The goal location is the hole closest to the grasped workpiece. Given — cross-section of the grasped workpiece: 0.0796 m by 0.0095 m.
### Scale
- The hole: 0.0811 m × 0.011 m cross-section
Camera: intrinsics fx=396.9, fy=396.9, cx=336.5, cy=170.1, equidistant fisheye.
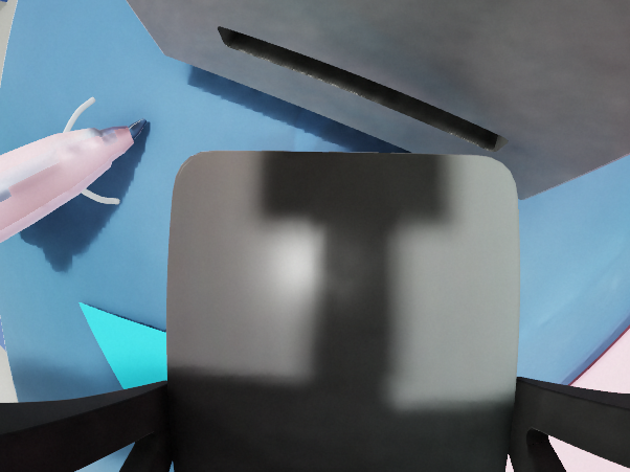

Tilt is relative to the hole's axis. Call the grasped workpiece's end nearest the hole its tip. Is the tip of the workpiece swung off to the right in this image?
No.
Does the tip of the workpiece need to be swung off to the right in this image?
Yes.
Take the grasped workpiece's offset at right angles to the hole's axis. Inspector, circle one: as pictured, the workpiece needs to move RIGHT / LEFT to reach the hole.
Left
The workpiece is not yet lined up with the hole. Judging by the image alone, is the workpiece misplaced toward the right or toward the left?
Toward the right
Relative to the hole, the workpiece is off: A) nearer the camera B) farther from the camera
A
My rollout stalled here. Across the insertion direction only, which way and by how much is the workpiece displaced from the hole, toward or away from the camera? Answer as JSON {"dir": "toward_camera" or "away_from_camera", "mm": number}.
{"dir": "toward_camera", "mm": 4.0}
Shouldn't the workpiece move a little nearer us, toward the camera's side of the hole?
No
